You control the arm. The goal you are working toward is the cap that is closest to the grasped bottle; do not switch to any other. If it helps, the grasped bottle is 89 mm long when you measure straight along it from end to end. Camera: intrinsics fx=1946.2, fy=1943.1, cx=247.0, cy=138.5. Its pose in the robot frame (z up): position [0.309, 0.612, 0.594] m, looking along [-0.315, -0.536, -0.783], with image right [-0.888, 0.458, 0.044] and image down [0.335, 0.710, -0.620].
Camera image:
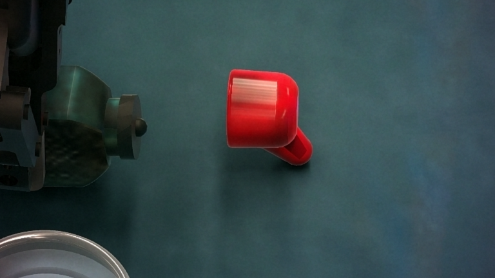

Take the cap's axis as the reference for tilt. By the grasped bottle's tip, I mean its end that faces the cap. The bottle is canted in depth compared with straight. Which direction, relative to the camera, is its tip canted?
Toward the camera
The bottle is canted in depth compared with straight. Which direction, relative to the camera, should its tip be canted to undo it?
Away from the camera
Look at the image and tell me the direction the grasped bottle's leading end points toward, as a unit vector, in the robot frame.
[-0.85, 0.52, 0.12]
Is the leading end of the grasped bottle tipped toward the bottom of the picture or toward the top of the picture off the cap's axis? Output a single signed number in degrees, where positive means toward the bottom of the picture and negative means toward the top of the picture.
-1
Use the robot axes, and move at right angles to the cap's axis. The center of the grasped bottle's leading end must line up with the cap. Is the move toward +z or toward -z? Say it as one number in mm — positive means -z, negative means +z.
+7.6
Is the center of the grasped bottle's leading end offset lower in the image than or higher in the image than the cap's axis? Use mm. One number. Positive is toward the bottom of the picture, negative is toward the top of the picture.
+8.1
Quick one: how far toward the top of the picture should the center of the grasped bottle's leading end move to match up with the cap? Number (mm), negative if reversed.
+8.1
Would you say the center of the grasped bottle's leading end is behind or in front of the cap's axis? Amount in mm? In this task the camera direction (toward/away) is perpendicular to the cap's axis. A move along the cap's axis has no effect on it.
Can't tell exactly from this view: probably between 25.0 mm in front and 2.0 mm in front. A closer look or another angle would help.
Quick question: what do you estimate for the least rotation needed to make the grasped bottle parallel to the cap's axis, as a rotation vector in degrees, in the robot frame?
[-1, -2, 1]
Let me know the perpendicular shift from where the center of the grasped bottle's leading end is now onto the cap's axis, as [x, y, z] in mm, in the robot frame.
[-9.0, -14.0, -7.6]
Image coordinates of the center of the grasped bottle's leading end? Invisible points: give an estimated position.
(147, 127)
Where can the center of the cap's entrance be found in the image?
(229, 108)
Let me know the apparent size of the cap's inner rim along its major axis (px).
67 px
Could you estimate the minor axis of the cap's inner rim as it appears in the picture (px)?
5 px
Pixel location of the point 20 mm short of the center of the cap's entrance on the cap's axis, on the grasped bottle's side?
(174, 106)
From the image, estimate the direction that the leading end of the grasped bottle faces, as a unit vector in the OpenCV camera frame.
[0.99, 0.02, -0.10]
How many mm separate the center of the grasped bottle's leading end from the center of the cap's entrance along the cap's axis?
27.7 mm
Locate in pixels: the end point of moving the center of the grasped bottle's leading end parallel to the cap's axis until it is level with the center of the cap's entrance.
(225, 130)
